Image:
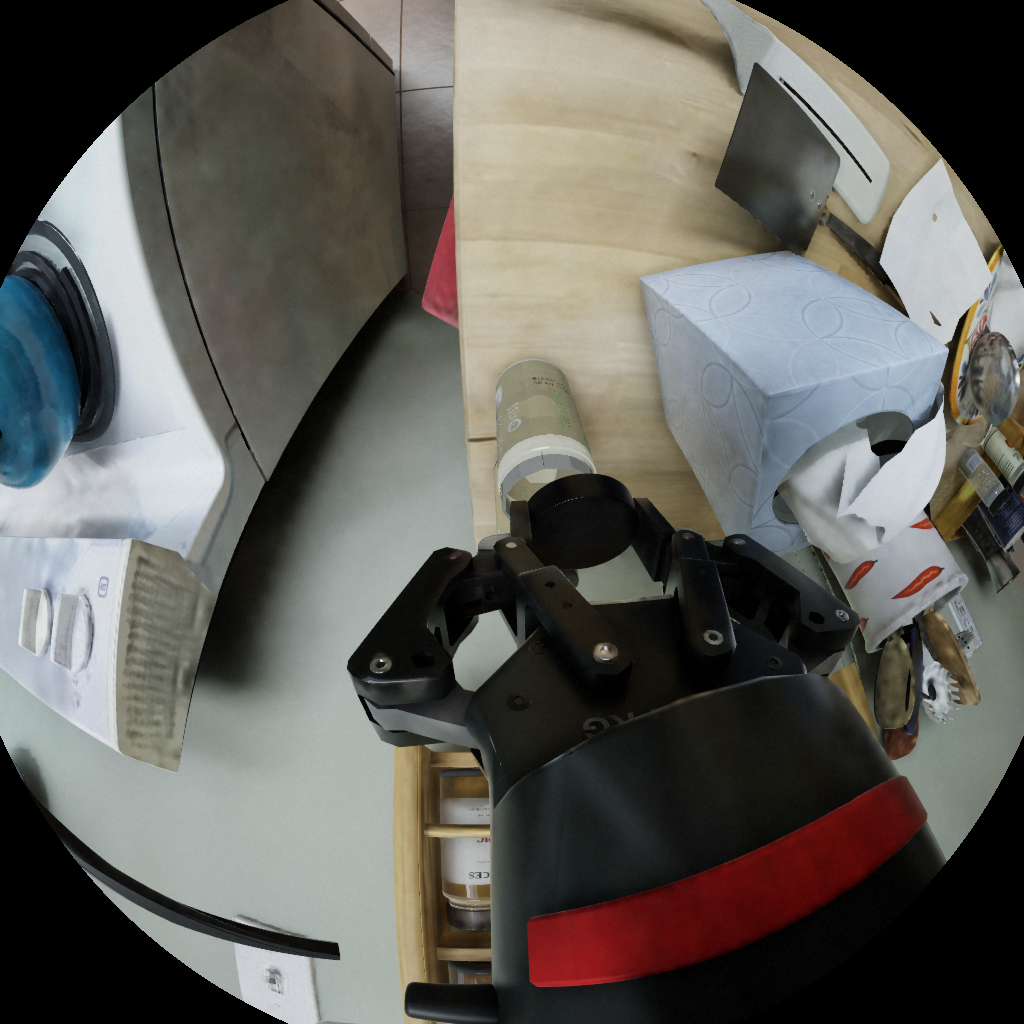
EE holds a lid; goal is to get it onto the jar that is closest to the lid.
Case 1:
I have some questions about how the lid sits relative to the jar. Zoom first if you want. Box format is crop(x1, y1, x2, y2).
crop(470, 330, 720, 580)
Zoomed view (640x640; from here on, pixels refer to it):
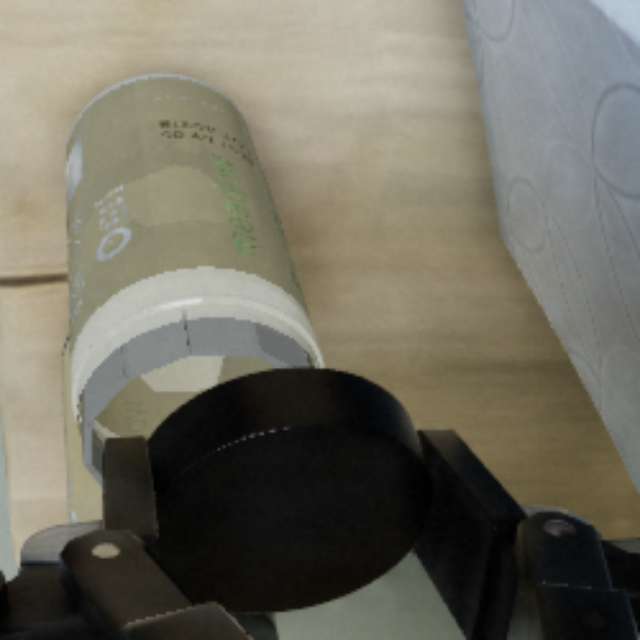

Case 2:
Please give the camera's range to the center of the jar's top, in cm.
17.3 cm

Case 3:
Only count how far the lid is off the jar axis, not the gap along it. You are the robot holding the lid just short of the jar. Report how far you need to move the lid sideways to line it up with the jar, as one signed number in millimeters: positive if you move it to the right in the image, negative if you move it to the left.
-11.1 mm

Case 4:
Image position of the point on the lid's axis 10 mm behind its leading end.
(287, 517)

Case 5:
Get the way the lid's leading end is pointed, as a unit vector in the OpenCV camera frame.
[-0.06, -0.73, 0.68]

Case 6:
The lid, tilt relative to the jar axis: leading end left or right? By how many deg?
1° left

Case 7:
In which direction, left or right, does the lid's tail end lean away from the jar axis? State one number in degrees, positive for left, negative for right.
-1

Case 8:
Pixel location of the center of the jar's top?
(207, 442)

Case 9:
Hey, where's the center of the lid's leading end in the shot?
(277, 473)

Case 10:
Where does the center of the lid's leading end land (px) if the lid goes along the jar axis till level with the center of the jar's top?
(272, 448)

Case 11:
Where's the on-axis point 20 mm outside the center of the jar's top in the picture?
(222, 532)

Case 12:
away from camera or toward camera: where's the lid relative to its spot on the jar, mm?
away from camera, 5.0 mm
